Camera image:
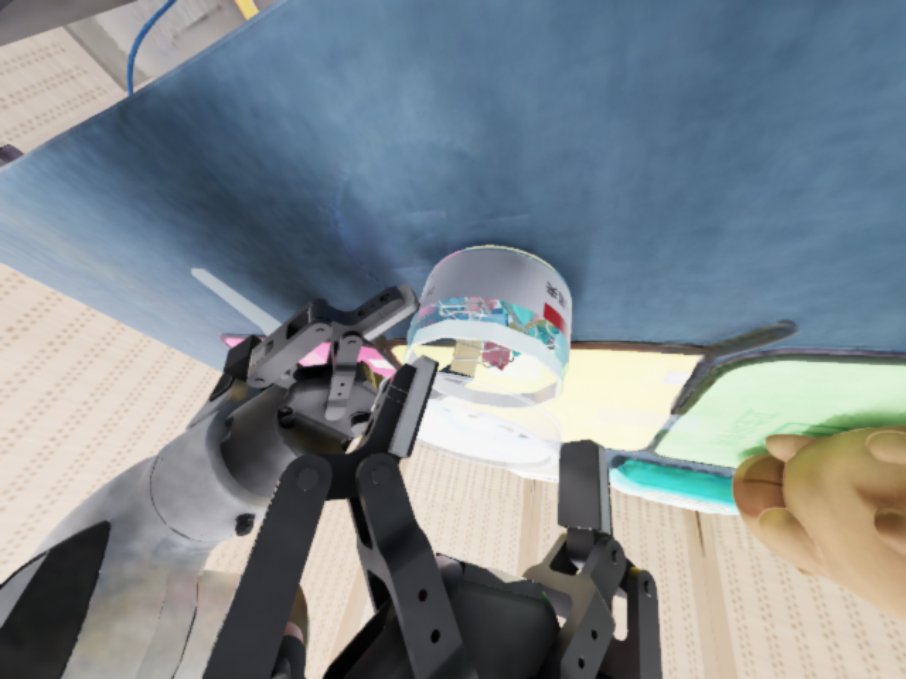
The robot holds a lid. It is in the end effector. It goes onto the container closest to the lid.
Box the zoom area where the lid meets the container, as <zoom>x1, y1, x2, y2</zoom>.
<zoom>370, 220, 650, 500</zoom>
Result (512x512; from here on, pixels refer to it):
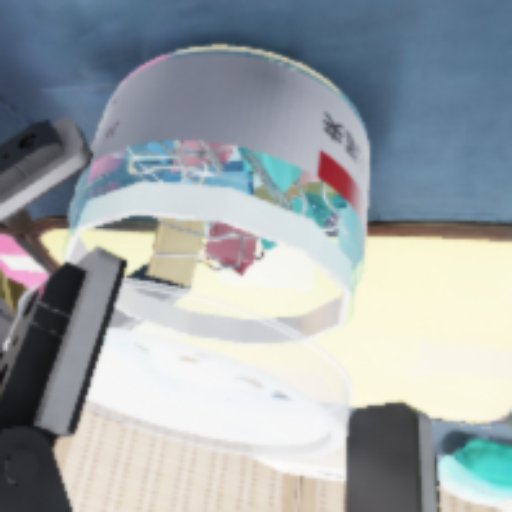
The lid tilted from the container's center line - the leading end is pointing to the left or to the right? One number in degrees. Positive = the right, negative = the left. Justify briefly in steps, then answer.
Leading end at (176, 360)
10 mm back along its center line: (168, 391)
If it were straight, that would be at (169, 392)
The difference has a component of 0.8 px to the left
At about 3.33 px/mm, that's 0.8 / 3.33 = 0.2 mm
Its back end leans asin(0.2 / 10) = 1° that way, so its leading end points to the right
Answer: 1
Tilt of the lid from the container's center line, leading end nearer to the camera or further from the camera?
further
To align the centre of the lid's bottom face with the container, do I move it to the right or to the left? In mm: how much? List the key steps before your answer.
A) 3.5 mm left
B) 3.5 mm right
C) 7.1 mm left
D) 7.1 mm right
Leading end at (176, 360), container at (202, 291)
Gap along the axis ≈ 24.9 mm
Pushed straight on, it lands at (192, 287)
Its miss has a component of 10.6 px to the left
Scale that way ≈ 3.0 px/mm
Offset = 10.6 / 3.0 = 3.5 mm
Answer: B
